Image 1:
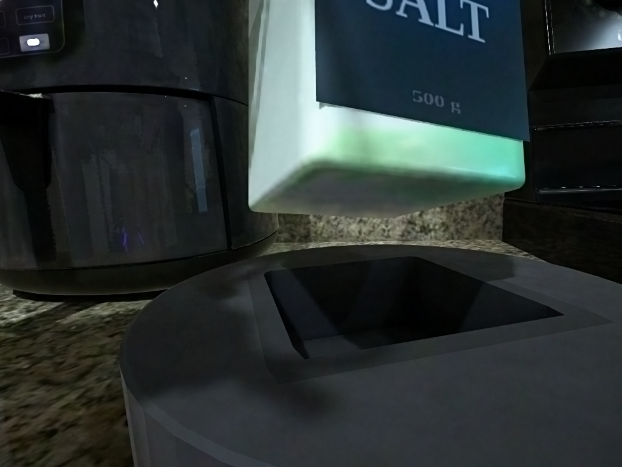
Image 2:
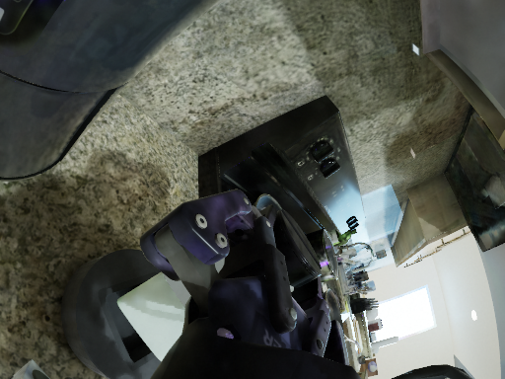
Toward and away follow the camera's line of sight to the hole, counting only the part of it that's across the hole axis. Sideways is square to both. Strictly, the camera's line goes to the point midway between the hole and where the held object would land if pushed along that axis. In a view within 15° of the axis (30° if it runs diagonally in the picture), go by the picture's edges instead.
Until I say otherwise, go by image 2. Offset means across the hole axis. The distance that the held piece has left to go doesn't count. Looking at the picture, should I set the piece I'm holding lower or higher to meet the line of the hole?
lower
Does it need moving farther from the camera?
Yes.
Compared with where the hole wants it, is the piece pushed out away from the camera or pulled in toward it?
Pulled in
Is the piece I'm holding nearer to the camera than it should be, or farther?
It's nearer than it should be.
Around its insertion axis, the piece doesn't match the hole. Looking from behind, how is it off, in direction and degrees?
Counter-clockwise by 8°
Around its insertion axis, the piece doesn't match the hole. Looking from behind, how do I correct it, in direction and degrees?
Clockwise by 8°
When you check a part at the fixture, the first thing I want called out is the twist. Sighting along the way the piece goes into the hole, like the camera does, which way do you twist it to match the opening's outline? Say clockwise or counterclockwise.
clockwise
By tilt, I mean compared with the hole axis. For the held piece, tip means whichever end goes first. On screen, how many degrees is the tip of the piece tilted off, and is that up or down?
15°, down
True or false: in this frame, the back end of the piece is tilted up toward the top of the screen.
True
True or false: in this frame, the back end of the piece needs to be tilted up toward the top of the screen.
False
